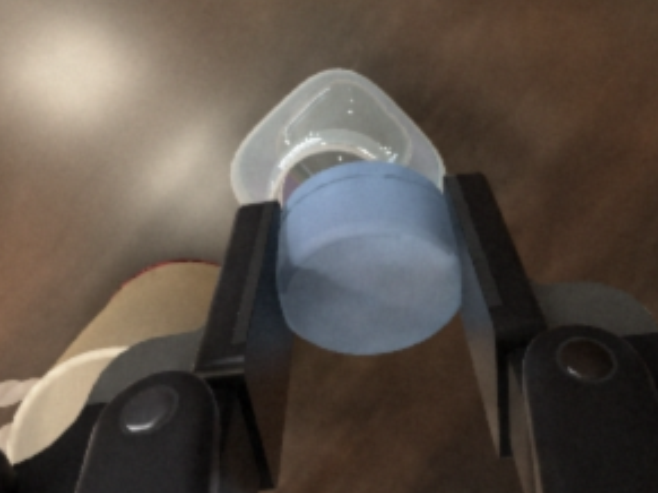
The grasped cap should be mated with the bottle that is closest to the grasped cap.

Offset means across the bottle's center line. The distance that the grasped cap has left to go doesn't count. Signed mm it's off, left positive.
-6 mm
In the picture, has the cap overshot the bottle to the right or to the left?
It has overshot to the right.
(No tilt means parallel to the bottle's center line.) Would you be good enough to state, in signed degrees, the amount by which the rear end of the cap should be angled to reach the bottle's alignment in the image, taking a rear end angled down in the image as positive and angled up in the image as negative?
-31°
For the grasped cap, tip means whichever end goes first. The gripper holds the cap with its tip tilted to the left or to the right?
The tip is tilted to the left.
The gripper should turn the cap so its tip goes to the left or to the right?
So the tip goes to the right.
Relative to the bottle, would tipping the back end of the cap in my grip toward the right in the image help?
No
